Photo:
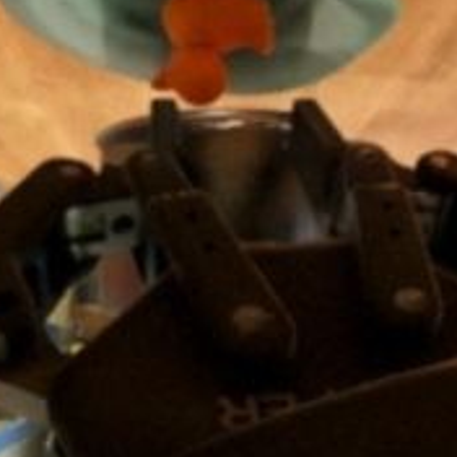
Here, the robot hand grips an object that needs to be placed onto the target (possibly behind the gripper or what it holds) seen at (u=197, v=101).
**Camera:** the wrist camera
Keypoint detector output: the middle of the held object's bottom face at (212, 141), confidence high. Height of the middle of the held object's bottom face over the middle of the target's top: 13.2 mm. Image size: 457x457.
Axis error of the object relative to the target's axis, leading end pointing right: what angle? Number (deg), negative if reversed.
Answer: -7
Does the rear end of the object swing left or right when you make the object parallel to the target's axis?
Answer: Left
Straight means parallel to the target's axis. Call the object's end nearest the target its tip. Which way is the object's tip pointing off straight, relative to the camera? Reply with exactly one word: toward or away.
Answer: toward
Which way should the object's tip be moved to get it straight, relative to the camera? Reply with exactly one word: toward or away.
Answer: away
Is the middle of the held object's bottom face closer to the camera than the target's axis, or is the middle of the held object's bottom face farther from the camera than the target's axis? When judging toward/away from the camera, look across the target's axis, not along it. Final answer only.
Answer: Farther
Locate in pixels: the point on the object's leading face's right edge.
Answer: (327, 136)
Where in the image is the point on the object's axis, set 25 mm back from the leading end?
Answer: (214, 201)
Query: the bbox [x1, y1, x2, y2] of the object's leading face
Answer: [94, 106, 329, 164]
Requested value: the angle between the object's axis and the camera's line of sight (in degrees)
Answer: 77°
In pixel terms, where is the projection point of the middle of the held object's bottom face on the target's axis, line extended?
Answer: (194, 132)
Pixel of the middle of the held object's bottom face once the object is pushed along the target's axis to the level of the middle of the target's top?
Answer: (215, 111)
